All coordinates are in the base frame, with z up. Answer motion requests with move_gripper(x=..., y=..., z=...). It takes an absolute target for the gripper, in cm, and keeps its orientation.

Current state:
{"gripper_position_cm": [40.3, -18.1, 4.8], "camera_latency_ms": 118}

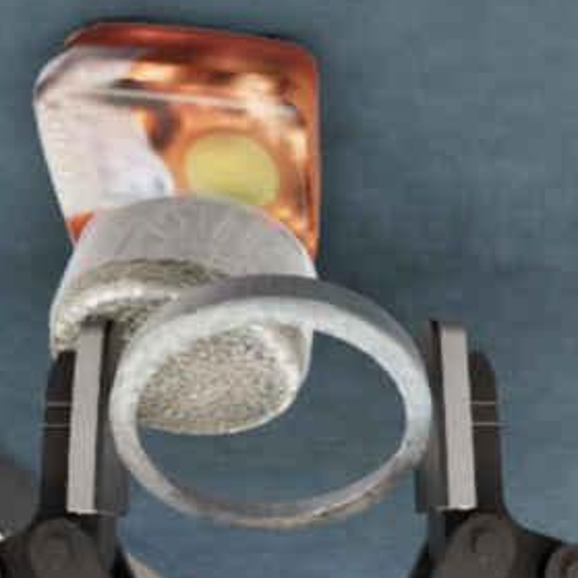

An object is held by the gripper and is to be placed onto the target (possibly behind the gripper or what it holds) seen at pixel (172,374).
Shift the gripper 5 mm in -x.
move_gripper(x=39.8, y=-18.1, z=4.8)
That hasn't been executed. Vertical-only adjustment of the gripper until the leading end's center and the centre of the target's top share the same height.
move_gripper(x=40.3, y=-18.1, z=3.8)
